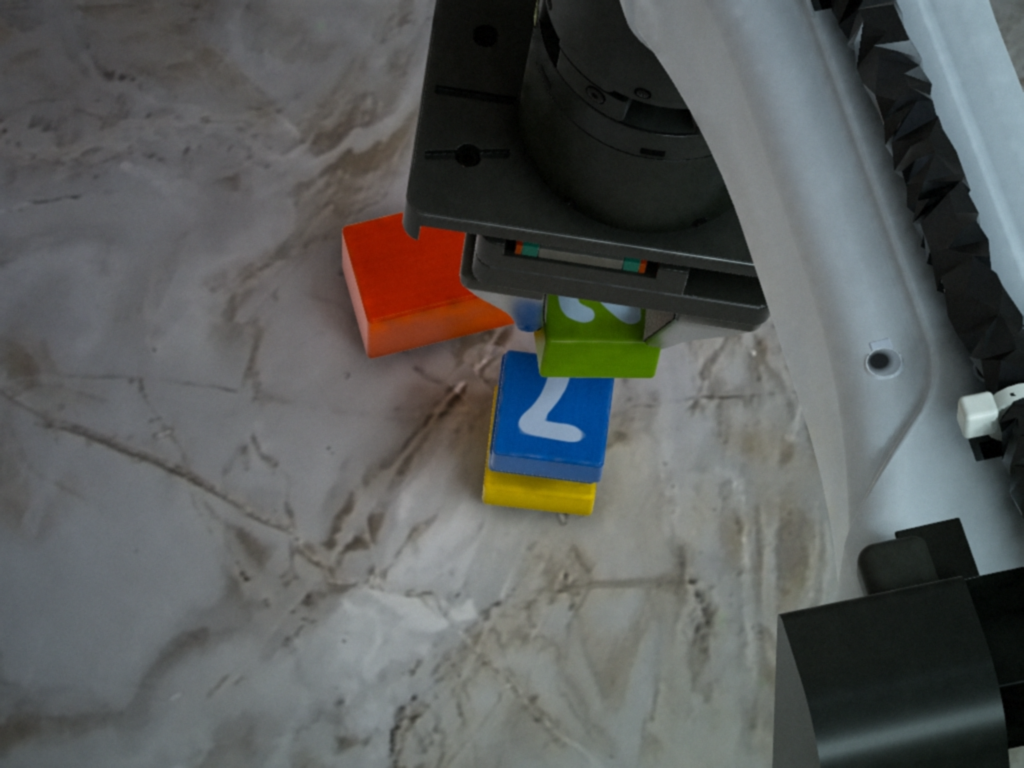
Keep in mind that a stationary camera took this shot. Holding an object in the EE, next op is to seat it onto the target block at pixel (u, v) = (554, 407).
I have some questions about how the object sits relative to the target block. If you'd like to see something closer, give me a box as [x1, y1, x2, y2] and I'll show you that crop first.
[380, 210, 740, 570]
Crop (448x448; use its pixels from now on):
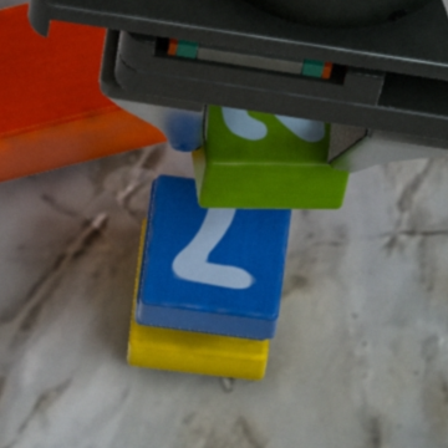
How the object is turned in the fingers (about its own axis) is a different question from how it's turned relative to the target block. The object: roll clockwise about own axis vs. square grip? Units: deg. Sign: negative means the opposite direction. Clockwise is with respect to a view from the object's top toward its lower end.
-11
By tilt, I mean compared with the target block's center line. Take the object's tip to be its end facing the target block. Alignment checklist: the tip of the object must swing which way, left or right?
right
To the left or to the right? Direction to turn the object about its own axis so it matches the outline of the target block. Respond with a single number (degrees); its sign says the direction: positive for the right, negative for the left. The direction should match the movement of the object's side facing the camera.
-10
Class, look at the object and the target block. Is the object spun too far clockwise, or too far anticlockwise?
anticlockwise
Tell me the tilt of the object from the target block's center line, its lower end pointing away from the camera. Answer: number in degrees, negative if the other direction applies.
-23
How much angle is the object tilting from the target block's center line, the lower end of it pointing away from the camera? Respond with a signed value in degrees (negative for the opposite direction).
-23
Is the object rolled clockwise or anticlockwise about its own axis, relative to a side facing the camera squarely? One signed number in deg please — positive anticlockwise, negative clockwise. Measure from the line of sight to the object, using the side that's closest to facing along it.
+15
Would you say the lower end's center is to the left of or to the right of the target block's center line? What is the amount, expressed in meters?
0.0062 m right
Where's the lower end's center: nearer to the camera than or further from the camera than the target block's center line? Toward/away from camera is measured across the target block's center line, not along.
Further
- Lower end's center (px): [262, 157]
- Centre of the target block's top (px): [217, 245]
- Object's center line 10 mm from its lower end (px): [269, 123]
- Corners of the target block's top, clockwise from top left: [155, 172], [293, 188], [280, 319], [140, 303]
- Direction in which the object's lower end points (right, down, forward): [-0.12, 0.66, 0.74]
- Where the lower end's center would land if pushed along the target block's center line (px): [255, 198]
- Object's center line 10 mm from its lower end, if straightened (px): [265, 139]
